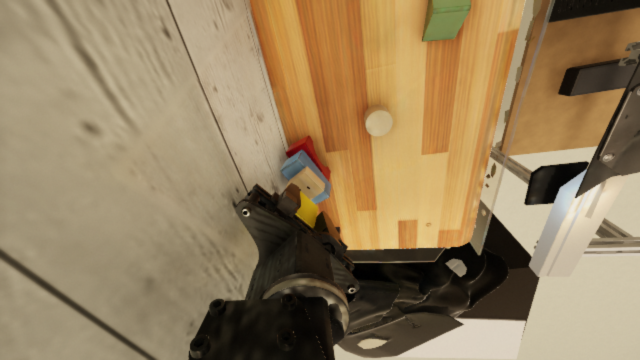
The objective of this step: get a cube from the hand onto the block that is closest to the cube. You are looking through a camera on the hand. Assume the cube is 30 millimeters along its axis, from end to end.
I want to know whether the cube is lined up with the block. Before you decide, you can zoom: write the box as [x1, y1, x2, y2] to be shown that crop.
[250, 140, 350, 240]
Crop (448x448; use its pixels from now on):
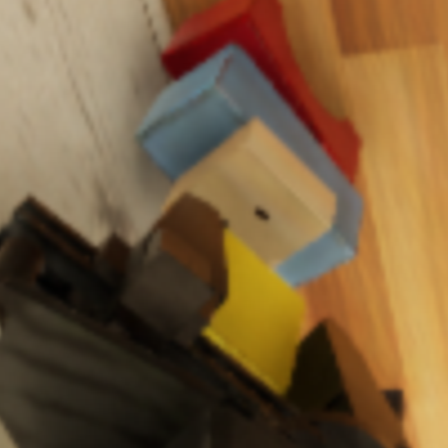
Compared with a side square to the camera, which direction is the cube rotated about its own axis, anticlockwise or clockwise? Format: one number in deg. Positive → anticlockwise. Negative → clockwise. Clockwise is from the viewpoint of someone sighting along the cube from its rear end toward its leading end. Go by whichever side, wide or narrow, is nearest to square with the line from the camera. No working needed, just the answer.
-27
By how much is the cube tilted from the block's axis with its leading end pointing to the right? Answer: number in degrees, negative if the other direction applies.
1
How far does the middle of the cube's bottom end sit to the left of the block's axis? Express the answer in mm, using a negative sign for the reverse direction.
0.1
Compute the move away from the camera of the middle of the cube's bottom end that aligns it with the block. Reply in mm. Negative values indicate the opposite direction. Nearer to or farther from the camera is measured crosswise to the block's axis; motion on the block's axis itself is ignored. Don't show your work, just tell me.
-7.2
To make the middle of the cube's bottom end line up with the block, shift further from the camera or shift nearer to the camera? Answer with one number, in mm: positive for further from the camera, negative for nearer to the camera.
-7.2
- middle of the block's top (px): (245, 219)
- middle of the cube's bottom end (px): (219, 292)
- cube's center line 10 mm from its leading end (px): (209, 321)
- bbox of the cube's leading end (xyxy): [132, 217, 309, 360]
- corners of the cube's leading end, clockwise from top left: (132, 284), (218, 217), (309, 300), (221, 360)
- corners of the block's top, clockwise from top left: (159, 210), (244, 142), (333, 228), (246, 288)
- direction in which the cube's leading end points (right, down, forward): [0.15, -0.51, 0.85]
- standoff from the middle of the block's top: 19.8 mm
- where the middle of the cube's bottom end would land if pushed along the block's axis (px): (237, 241)
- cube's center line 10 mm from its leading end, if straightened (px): (209, 321)
